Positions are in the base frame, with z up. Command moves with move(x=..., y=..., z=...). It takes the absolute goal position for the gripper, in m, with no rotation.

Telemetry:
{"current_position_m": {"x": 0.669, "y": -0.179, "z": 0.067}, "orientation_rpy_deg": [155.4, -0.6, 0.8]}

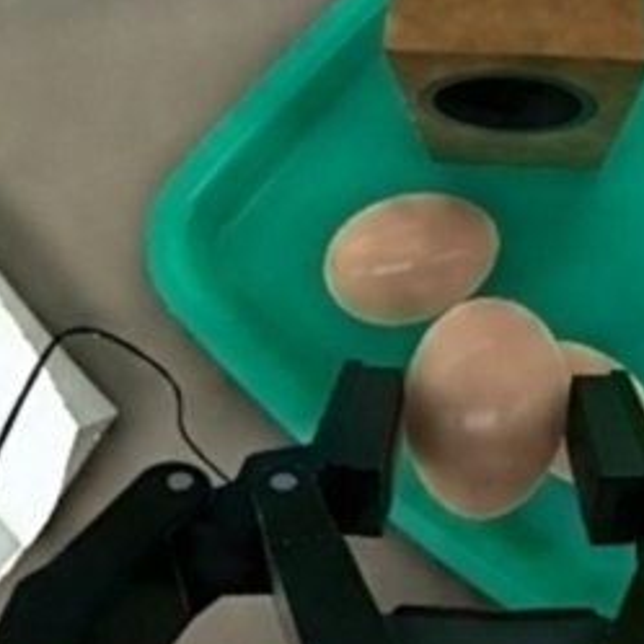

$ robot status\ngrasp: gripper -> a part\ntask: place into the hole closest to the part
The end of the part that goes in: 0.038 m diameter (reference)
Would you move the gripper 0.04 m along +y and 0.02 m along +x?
move(x=0.689, y=-0.139, z=0.067)
